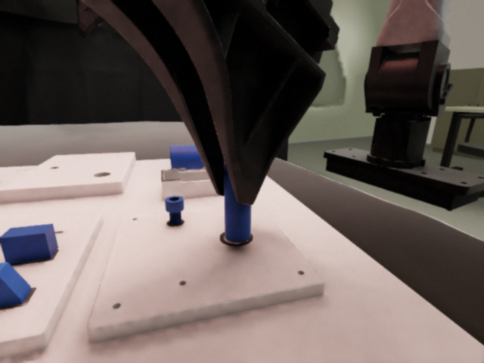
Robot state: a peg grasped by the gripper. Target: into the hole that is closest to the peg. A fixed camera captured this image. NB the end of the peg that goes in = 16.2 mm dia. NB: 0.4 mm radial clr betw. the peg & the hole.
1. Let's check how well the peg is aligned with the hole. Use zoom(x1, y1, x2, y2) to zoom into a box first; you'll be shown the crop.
zoom(180, 200, 280, 300)
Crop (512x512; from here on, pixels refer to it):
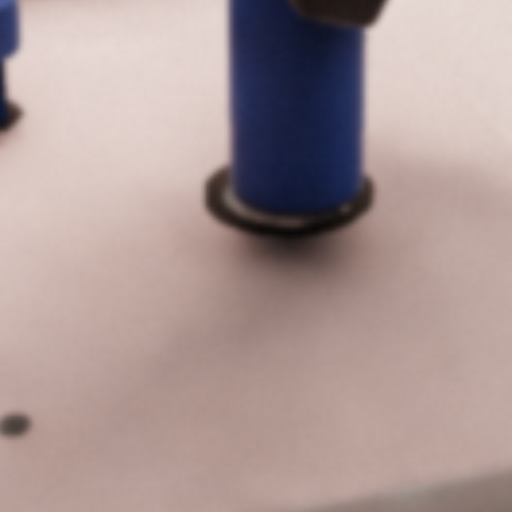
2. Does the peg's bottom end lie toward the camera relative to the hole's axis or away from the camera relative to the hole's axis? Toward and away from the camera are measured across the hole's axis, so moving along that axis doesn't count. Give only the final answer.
Toward
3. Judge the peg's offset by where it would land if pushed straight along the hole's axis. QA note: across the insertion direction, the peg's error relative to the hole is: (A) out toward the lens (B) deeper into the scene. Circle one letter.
A
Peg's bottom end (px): (296, 187)
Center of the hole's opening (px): (289, 191)
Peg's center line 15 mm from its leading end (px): (296, 75)
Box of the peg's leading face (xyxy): [230, 157, 362, 221]
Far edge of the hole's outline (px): (289, 158)
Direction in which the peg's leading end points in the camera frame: [0.00, 0.96, 0.29]
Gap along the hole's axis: 5 mm
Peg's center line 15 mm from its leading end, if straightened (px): (297, 76)
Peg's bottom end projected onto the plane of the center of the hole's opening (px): (296, 222)
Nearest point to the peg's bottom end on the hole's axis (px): (289, 157)
